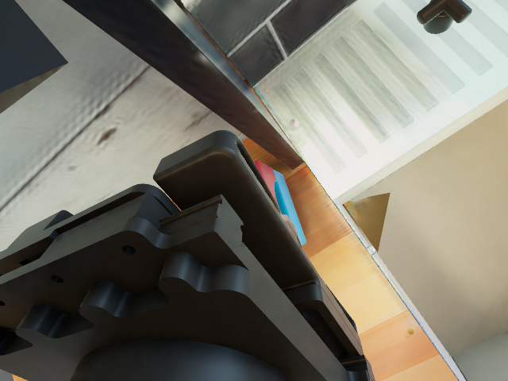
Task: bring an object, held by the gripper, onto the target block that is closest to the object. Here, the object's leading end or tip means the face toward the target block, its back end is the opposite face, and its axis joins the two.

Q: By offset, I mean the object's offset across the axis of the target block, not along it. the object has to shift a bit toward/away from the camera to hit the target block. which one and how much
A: away, 2.2 mm

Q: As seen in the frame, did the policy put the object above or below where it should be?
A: Below
